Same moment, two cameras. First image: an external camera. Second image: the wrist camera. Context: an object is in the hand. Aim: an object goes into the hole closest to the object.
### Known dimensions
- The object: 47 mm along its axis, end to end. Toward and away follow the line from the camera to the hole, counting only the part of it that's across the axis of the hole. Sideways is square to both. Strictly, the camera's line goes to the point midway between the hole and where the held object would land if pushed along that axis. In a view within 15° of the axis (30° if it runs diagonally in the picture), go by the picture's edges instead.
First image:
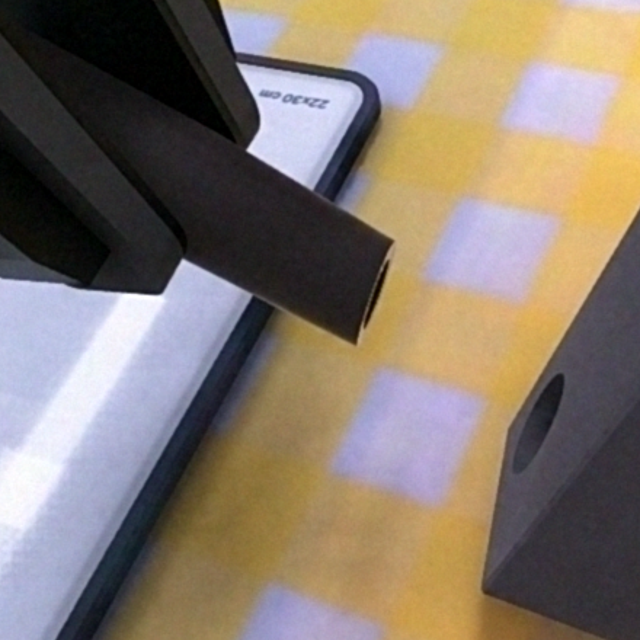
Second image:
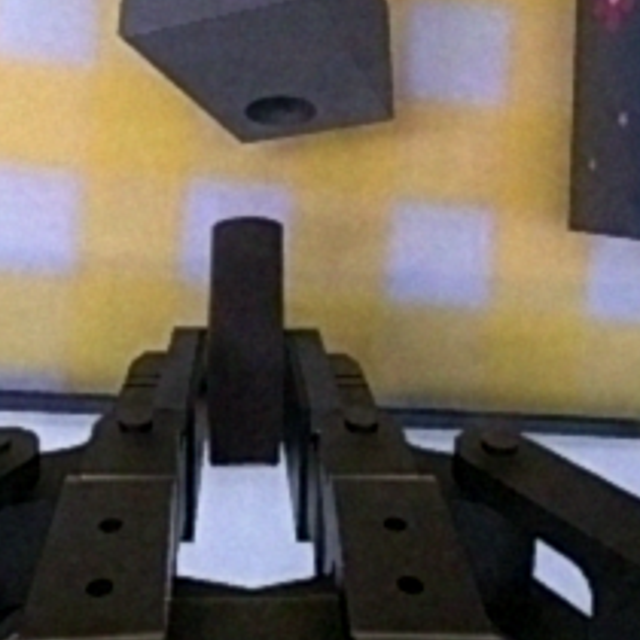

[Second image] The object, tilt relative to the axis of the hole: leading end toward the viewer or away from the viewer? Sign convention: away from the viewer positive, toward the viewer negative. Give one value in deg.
5
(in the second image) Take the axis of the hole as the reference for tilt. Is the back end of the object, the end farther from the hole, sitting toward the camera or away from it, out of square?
Toward the camera
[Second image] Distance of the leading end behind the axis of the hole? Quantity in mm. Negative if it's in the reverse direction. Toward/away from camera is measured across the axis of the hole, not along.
-1.7
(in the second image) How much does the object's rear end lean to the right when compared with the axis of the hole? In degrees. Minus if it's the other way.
1
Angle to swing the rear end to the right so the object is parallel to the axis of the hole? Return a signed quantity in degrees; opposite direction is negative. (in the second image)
-1
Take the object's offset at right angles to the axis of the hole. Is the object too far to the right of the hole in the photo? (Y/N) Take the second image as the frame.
N
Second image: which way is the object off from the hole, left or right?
left
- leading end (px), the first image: (379, 295)
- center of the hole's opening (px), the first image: (537, 424)
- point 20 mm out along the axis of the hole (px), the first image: (413, 366)
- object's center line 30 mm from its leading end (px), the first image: (147, 170)
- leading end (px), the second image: (247, 226)
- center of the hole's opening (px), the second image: (280, 111)
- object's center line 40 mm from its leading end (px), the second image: (245, 425)
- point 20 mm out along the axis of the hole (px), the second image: (279, 194)
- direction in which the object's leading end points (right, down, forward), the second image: [-0.01, -0.89, 0.46]
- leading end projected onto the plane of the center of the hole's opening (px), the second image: (250, 107)
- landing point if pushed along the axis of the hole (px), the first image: (553, 381)
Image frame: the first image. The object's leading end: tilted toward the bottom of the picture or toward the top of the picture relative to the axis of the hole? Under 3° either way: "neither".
neither
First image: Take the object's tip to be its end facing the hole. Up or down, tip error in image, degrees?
Down 2°
